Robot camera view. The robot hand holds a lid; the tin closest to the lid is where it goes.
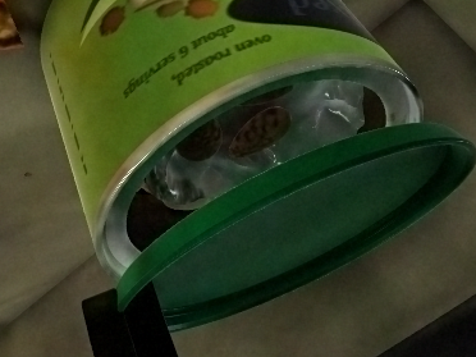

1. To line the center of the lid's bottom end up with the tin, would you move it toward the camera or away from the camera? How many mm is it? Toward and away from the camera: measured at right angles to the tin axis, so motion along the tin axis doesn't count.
Away, 1.0 mm
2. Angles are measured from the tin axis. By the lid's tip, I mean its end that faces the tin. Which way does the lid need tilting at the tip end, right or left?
Left
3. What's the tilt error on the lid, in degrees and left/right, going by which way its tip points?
3° right
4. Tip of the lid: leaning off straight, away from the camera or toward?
Toward
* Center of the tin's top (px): (270, 197)
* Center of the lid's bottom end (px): (291, 228)
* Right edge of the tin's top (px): (425, 111)
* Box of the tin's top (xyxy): [94, 61, 424, 293]
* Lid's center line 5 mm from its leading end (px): (301, 247)
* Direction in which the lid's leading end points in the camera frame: [-0.39, -0.79, 0.47]
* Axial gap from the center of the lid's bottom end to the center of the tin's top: 10.0 mm
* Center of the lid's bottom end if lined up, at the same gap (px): (289, 231)
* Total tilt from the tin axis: 9°
